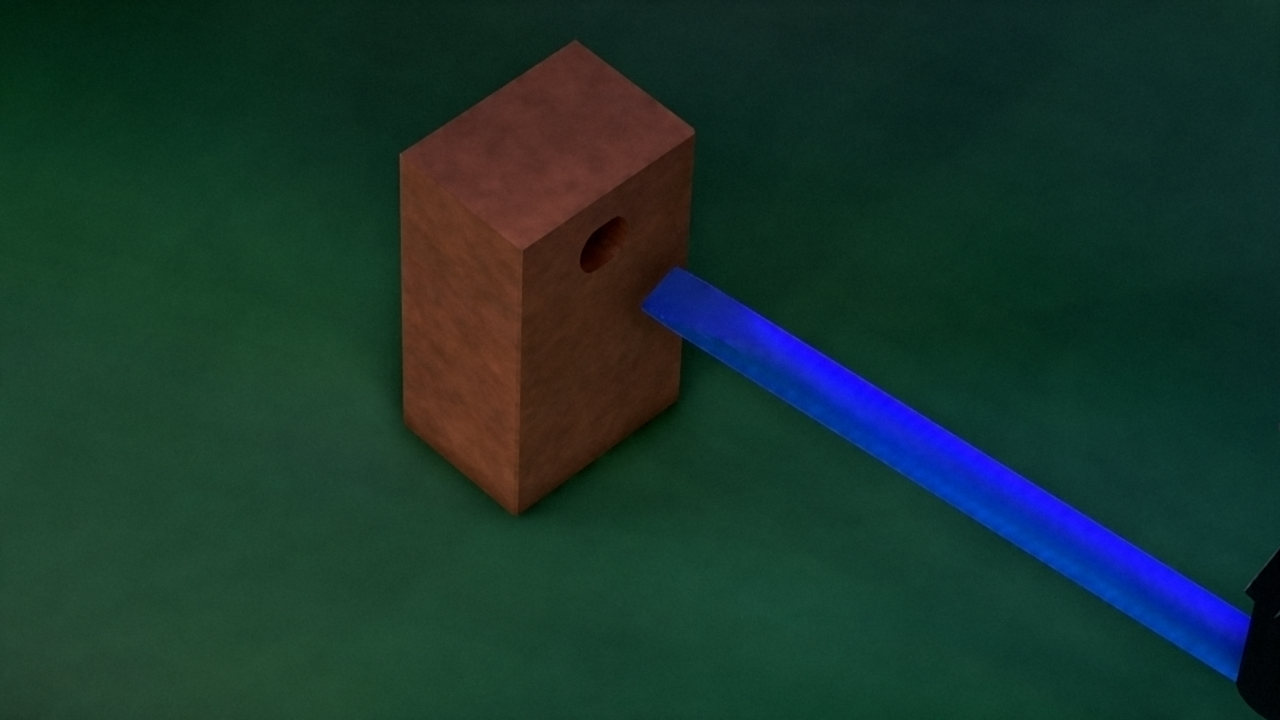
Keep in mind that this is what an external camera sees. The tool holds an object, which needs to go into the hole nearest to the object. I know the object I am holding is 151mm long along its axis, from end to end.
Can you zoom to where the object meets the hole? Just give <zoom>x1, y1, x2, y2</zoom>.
<zoom>490, 120, 810, 440</zoom>
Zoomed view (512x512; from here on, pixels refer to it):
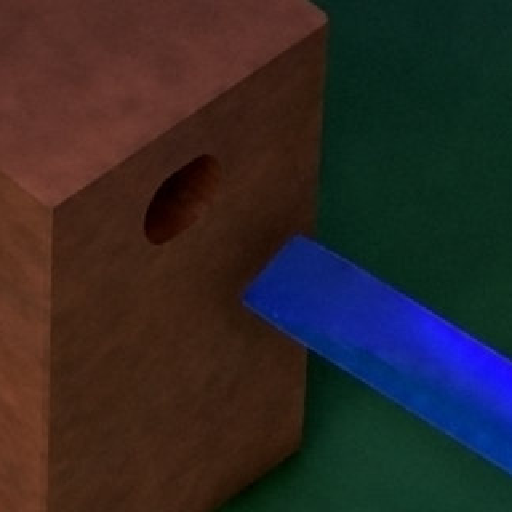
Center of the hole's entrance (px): [182, 199]
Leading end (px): [268, 267]
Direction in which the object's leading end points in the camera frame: [-0.77, -0.49, 0.40]
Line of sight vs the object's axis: 66 degrees
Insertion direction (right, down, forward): [-0.70, -0.55, 0.45]
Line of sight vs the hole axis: 62 degrees
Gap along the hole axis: 6.9 mm
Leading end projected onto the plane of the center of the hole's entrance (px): [214, 224]
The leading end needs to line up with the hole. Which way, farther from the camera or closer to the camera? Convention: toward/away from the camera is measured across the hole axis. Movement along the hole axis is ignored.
Closer
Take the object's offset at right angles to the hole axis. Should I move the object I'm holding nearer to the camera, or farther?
I should move it nearer.
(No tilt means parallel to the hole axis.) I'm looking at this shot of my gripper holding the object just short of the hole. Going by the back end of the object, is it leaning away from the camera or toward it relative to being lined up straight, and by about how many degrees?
Away from the camera, 3°
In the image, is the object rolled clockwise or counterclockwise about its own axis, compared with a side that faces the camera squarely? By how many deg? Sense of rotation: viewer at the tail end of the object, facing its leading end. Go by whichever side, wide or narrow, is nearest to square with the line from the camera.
Clockwise, 22 degrees
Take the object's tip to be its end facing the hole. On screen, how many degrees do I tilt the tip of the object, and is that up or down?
6°, up
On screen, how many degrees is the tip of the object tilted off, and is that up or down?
6°, down
